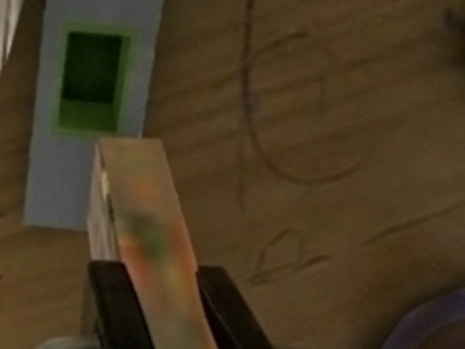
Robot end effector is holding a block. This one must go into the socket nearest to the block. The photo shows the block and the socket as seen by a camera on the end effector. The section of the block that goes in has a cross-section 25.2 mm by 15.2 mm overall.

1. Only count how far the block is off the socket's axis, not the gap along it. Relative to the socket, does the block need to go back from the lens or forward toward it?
Forward toward the lens, 16.0 mm.
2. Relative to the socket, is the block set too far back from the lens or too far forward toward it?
Too far back from the lens, 16.0 mm.
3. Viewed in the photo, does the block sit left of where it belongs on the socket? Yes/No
No
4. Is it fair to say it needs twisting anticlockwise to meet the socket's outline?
No
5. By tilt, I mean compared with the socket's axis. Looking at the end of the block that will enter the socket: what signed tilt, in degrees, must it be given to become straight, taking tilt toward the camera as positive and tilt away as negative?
-9.4°
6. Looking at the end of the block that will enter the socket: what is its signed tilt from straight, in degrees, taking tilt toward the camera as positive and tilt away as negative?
9.4°
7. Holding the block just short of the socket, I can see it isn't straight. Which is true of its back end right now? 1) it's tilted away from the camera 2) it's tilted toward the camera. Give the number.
1
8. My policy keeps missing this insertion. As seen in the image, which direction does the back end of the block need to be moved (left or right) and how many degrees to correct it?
Left, 1.8 degrees
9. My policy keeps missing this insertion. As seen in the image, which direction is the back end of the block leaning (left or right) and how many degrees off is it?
Right, 1.8 degrees
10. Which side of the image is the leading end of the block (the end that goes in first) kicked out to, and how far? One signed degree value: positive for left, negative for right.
1.8°
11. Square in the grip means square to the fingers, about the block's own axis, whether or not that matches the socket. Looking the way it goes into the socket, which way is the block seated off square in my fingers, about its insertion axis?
Counterclockwise
